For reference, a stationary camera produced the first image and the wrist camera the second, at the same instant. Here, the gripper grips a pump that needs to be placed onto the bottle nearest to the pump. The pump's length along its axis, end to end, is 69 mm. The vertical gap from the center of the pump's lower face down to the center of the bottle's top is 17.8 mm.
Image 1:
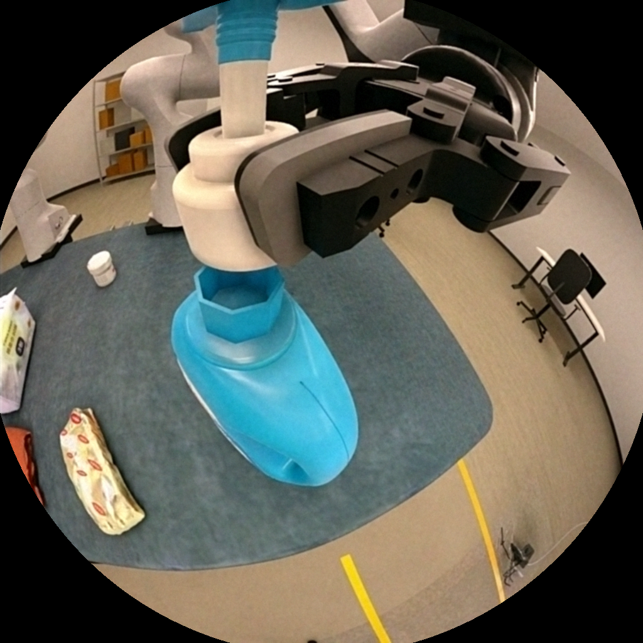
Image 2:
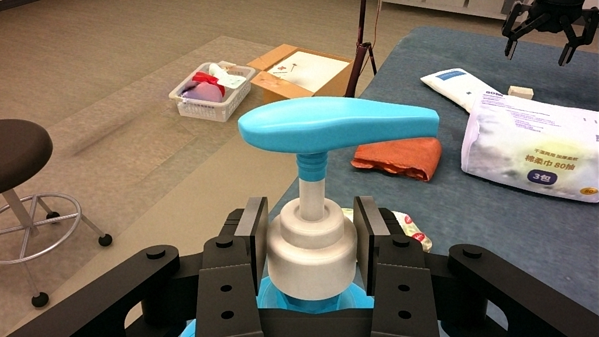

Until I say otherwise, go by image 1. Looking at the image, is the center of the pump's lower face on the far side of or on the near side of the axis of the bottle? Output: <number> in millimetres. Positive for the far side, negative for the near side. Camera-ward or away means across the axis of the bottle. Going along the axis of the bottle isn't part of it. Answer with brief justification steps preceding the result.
Image 1: leading end at (250, 224), bottle at (238, 277)
Image 2: leading end at (311, 266), bottle at (309, 282)
Let g be the gap along the axis, d the offset away from image 1's camera, and s the offset to the right in image 1
s ≈ 3.5 mm
In image 1 it looks 14.8 mm out along the axis: 0.74 g + 0.67 d - 0.02 s = 14.8
In image 2 it looks 6.5 mm out along the axis: 0.57 g - 0.41 d - 0.71 s = 6.5
Solving: g = 17.7 mm, d = 2.7 mm
Answer: 2.7
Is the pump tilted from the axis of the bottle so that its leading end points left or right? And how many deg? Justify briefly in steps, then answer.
Leading end at (250, 224)
30 mm back along its center line: (243, 117)
If it were straight, that would be at (262, 116)
The difference has a component of 18.6 px left
At about 4.64 px/mm, that's 18.6 / 4.64 = 4.0 mm
Its tail end leans asin(4.0 / 30) = 8° that way, so its leading end points right
Answer: Right, 8°
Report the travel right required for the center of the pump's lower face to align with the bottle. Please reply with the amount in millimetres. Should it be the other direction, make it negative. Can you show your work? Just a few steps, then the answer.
Leading end at (250, 224), bottle at (238, 277)
Gap along the axis ≈ 17.8 mm
Pushed straight on, it lands at (249, 272)
Its miss has a component of 10.7 px right
Scale that way ≈ 3.05 px/mm
Offset = 10.7 / 3.05 = 3.5 mm
Answer: -3.5
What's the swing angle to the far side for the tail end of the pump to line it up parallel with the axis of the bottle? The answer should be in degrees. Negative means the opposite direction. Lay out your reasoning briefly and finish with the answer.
If it were straight, the pump would be seen about 61° from end-on
It's seen about 54° from end-on
Its tail end leans 61 - 54 = 7° to the near side, so its leading end points to the far side
Answer: 7
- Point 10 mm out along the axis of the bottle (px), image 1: (237, 252)
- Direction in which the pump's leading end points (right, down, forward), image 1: [-0.13, 0.49, 0.86]
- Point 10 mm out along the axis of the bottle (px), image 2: (310, 269)
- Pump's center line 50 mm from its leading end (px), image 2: (312, 157)
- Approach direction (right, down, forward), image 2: [-0.01, 0.78, 0.63]
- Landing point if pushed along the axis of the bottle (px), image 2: (310, 291)
